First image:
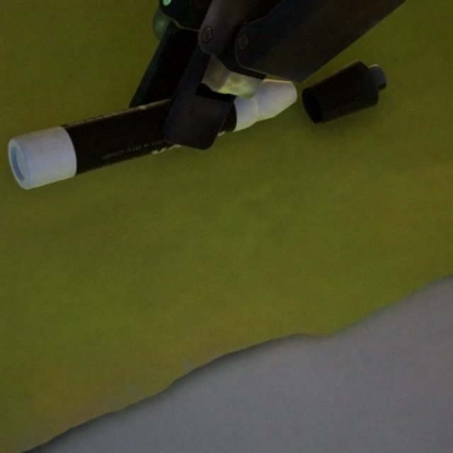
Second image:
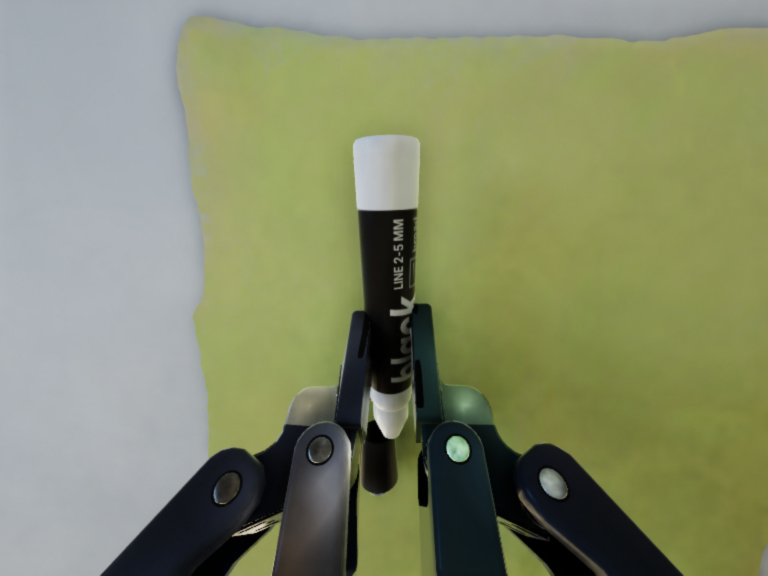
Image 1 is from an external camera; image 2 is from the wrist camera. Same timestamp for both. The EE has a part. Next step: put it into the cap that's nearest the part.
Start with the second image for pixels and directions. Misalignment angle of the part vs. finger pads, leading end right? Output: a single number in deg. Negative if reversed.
1

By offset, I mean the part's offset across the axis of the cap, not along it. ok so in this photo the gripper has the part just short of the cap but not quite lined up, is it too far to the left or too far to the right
too far to the right

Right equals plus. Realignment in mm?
-6.0 mm

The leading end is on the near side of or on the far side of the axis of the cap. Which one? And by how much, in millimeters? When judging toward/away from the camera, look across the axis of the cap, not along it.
5.7 mm to the near side

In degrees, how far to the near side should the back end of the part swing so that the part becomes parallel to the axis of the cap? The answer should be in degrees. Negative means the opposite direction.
-11

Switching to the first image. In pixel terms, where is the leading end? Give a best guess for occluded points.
(291, 92)

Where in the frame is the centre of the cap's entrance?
(312, 106)

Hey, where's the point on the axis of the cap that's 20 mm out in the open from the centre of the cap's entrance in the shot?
(267, 127)

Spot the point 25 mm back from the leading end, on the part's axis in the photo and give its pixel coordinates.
(233, 107)

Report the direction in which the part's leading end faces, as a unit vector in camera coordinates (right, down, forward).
[0.87, -0.26, 0.42]

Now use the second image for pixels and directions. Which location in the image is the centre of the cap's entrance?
(377, 431)

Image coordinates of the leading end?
(391, 430)

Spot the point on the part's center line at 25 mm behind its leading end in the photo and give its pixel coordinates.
(390, 384)

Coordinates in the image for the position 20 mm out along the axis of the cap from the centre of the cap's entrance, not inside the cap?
(377, 391)

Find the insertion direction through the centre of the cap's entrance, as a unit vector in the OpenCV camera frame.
[0.01, 0.98, 0.18]

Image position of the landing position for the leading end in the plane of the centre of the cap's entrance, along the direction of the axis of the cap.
(391, 440)

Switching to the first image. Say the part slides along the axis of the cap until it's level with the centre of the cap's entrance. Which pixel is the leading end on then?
(303, 86)

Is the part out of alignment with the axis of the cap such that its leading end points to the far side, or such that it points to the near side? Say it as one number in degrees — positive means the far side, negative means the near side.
8

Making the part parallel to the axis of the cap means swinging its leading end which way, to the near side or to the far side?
near side
